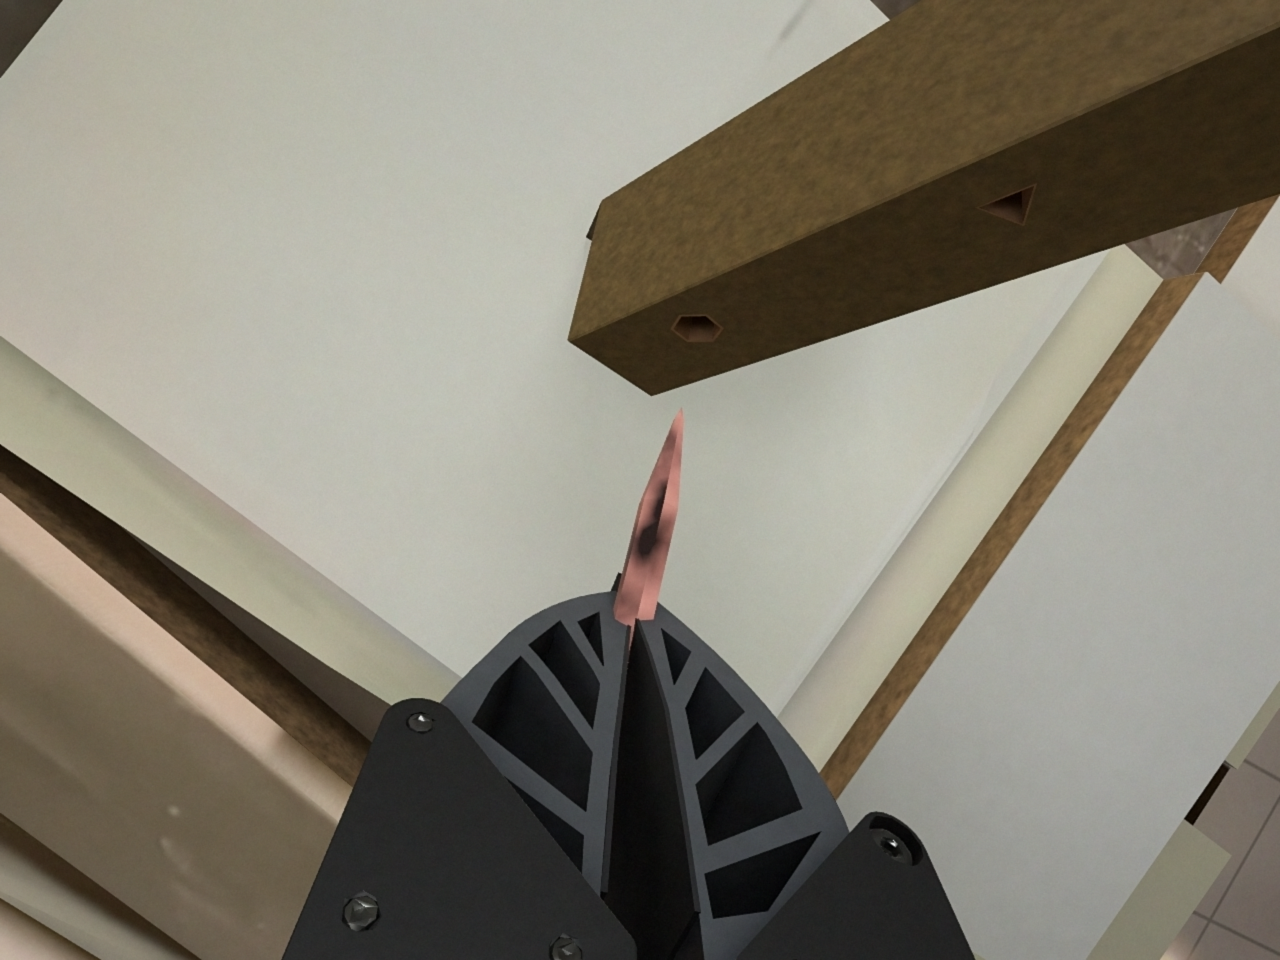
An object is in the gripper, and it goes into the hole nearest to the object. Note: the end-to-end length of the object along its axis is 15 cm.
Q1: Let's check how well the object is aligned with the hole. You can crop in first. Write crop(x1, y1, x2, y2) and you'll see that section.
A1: crop(520, 250, 840, 570)
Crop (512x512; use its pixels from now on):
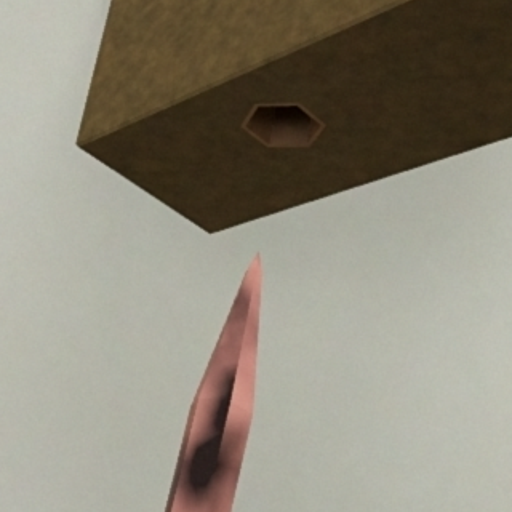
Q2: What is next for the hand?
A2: Tilt the object's back end 3.2° to the right, pivoting on its leading end. Move the object 2 mm further from the camera. Then push it straight in.
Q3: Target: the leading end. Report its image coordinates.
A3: (259, 250)
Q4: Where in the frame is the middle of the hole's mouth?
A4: (282, 125)
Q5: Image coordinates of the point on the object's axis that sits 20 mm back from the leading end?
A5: (221, 410)
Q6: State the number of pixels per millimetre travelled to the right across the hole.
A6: 8.1
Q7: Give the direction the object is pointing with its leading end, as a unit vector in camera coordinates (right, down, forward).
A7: [0.23, -0.91, 0.35]
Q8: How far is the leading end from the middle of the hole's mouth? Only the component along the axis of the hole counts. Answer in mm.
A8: 19 mm
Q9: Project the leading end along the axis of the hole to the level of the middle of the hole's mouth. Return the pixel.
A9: (282, 115)
